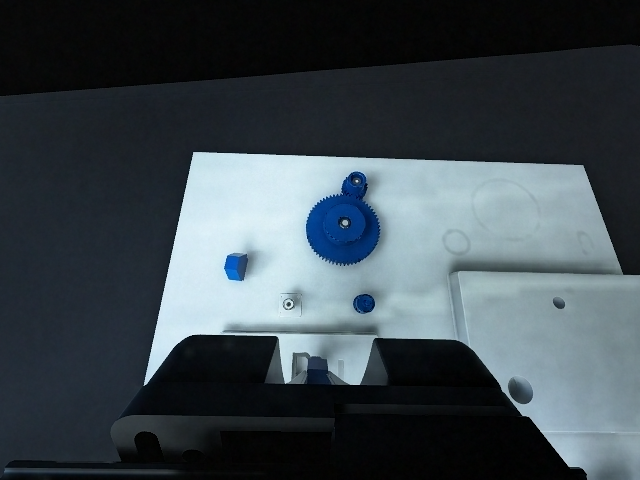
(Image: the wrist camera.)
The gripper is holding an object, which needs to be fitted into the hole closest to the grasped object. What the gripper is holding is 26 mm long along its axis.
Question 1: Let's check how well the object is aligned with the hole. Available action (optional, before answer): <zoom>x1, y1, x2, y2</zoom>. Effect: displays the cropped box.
<zoom>250, 300, 350, 400</zoom>
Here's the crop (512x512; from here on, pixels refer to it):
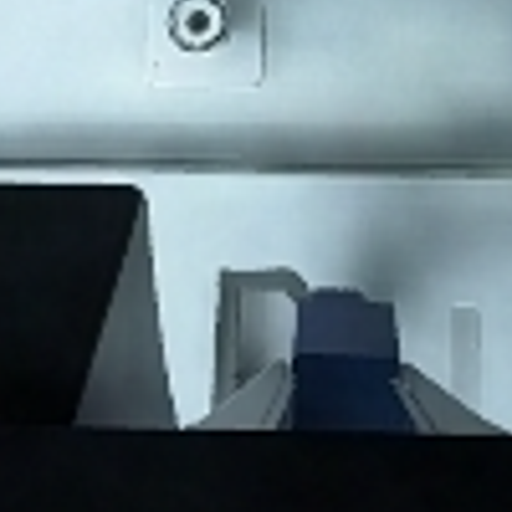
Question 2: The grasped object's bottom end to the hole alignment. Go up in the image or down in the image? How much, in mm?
Down, 2.6 mm
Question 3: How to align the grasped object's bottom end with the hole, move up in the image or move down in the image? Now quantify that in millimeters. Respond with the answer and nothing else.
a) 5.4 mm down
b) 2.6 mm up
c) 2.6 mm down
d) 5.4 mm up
c
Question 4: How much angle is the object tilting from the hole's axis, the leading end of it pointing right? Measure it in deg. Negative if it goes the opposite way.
0
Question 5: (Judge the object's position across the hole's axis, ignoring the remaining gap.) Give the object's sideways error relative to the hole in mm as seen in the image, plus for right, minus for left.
+9.7 mm
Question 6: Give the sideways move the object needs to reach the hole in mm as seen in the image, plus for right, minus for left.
-9.7 mm
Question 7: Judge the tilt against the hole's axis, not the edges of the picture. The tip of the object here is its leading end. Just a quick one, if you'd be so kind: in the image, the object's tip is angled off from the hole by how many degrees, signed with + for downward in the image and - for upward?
-10°
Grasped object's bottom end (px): x=340, y=355
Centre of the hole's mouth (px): x=268, y=363
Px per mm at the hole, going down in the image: 8.2
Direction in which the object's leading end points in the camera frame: [-0.02, 0.12, 0.99]
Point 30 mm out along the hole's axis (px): x=257, y=422
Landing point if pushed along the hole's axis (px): x=339, y=341
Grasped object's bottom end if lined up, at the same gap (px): x=265, y=377
